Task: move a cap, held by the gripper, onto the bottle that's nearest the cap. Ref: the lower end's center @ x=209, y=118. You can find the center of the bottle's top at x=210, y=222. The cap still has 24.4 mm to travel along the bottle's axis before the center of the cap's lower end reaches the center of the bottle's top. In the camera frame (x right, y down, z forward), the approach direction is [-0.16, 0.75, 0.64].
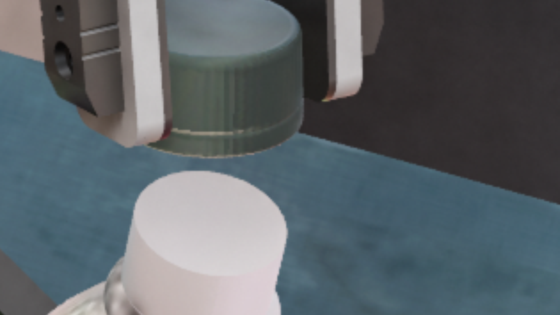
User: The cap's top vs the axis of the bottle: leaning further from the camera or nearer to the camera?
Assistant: Further

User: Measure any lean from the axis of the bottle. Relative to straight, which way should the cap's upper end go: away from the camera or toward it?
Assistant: Its upper end should go toward the camera.

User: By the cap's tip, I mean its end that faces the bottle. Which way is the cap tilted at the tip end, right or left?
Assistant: Right

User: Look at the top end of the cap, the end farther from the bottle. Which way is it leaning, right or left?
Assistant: Left

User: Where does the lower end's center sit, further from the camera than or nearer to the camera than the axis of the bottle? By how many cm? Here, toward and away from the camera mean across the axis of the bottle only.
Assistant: Nearer, 0.2 cm

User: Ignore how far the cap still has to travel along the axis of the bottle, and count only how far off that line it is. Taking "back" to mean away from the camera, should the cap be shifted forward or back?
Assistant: back
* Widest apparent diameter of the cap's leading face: 187 px
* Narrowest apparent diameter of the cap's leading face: 80 px
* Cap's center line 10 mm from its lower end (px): x=210, y=64
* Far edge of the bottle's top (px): x=220, y=173
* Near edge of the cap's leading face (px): x=196, y=159
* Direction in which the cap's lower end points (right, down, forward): [-0.02, 0.90, 0.44]
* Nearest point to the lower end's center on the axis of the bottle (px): x=233, y=115
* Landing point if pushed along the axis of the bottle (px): x=186, y=225
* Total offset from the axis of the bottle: 0.5 cm
